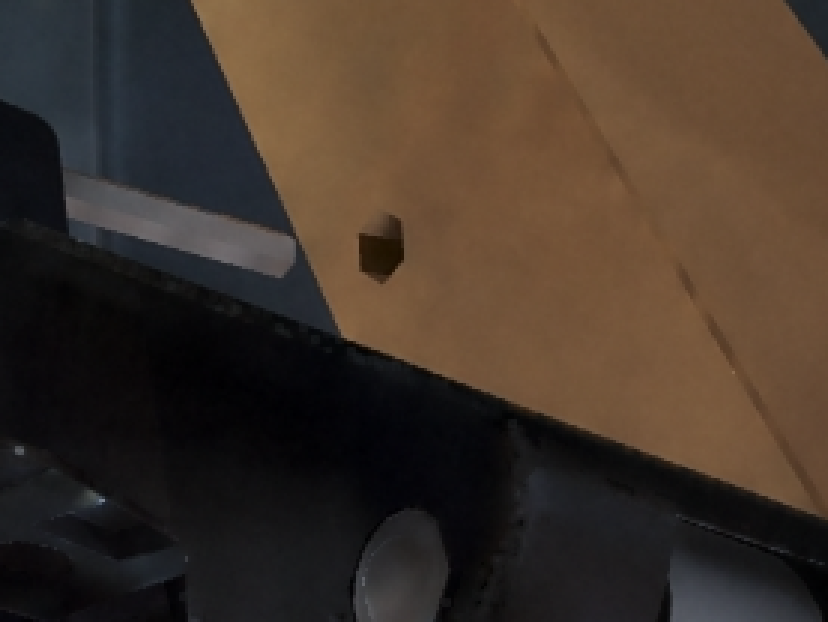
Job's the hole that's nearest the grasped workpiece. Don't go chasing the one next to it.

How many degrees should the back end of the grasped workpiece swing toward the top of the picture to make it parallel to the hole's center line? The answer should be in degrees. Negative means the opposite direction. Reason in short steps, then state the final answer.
Leading end at [281, 255]
20 mm back along its center line: [109, 204]
If it were straight, that would be at [103, 226]
The difference has a component of 22.0 px toward the top of the picture
At about 11.42 px/mm, that's 22.0 / 11.42 = 1.9 mm
Its back end leans asin(1.9 / 20) = 5° that way, so its leading end points toward the bottom of the picture
Answer: -5
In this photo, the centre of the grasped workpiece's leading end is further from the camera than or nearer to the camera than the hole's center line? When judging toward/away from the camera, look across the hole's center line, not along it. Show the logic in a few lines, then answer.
Leading end at [281, 255], hole at [380, 246]
Gap along the axis ≈ 16.8 mm
Pushed straight in, it lands at [417, 278]
Its miss has a component of 41.8 px nearer to the camera
Scale that way ≈ 6.58 px/mm
Offset = 41.8 / 6.58 = 6.4 mm
Answer: Nearer
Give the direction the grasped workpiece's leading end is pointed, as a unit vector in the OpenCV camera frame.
[0.78, 0.31, 0.54]
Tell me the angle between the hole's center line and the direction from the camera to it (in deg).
50
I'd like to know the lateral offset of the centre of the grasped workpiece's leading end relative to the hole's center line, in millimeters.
6.8
